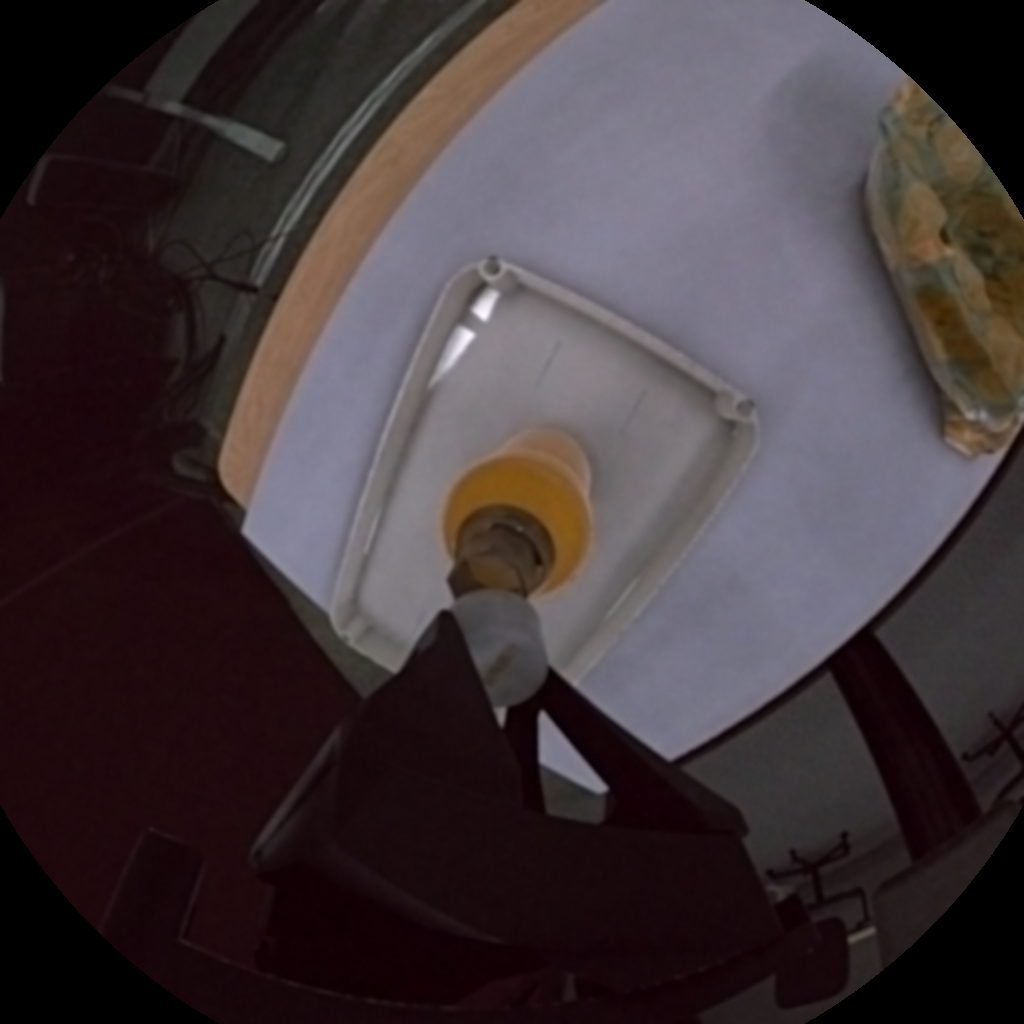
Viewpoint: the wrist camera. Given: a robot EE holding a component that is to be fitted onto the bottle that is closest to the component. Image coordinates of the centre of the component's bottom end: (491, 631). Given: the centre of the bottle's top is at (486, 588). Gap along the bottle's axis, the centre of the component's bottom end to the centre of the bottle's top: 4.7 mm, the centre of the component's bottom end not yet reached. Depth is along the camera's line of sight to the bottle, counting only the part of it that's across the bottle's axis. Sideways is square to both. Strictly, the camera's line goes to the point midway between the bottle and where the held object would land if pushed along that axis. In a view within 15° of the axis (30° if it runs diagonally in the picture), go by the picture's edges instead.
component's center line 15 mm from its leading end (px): (492, 663)
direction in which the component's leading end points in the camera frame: [-0.08, -0.34, 0.94]
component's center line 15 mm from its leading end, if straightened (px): (477, 664)
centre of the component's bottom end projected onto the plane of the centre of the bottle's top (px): (494, 622)
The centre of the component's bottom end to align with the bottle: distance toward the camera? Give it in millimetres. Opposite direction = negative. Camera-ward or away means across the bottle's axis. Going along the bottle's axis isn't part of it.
+11.0
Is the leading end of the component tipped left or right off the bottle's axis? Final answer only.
left
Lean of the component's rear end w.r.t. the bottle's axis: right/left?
right
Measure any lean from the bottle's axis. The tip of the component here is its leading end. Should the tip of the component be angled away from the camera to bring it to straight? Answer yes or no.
no
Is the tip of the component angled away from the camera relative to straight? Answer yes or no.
yes
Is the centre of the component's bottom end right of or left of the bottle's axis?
right
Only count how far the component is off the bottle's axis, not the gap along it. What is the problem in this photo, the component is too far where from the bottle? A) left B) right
B
